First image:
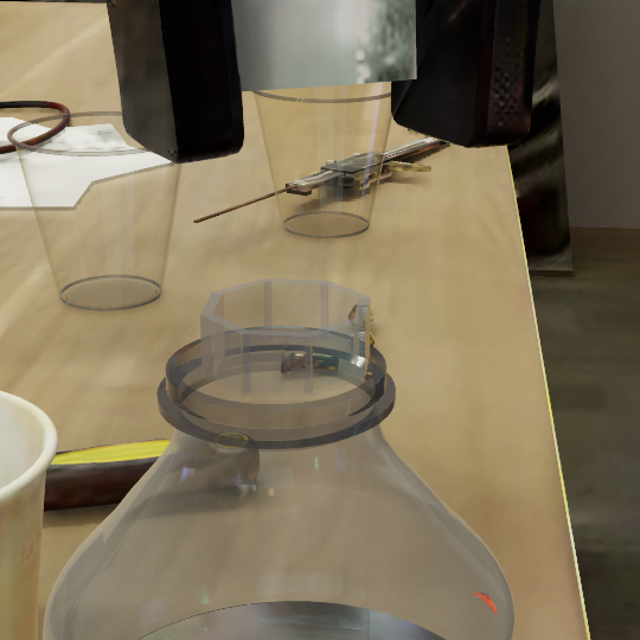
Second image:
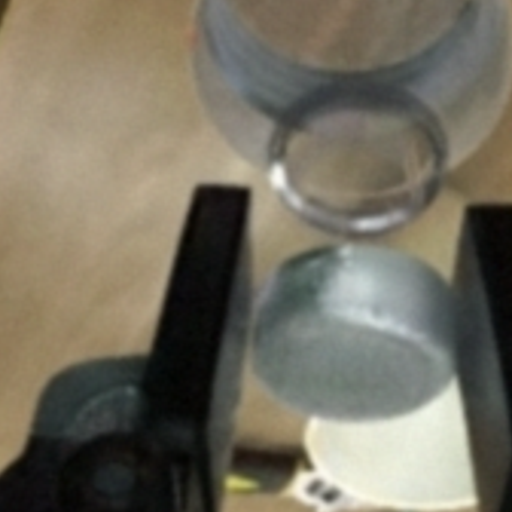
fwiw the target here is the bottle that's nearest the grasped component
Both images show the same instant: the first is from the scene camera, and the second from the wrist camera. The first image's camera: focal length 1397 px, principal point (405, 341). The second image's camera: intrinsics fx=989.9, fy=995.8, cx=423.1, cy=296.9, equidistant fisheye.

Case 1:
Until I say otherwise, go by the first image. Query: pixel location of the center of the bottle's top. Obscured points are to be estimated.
(286, 305)

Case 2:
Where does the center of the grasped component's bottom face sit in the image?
(302, 86)

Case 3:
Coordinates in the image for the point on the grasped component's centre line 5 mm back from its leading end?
(298, 41)

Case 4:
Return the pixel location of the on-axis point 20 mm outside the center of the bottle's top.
(284, 145)

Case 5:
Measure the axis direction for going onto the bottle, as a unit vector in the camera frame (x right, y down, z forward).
[-0.02, 0.93, 0.37]

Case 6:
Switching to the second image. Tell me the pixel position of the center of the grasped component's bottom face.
(355, 305)

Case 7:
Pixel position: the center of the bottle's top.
(355, 196)

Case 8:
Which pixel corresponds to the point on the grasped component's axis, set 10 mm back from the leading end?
(355, 372)

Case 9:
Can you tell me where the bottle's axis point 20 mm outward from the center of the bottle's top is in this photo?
(357, 287)

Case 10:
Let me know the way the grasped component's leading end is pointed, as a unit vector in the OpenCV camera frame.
[-0.04, -0.83, 0.56]

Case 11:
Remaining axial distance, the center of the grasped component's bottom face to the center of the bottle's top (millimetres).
27.7 mm

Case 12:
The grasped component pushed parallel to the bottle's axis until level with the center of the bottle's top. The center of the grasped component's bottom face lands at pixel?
(352, 175)

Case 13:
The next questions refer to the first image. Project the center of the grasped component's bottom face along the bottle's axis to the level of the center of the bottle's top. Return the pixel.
(304, 315)

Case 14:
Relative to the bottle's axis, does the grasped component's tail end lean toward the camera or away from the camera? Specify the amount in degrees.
11° away

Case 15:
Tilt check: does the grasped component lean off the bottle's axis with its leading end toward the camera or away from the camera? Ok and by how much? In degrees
11° toward

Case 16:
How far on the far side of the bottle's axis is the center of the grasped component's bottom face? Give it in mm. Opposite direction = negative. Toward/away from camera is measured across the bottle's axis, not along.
-3.6

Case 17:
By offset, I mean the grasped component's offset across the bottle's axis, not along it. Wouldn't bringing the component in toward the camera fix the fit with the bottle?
No
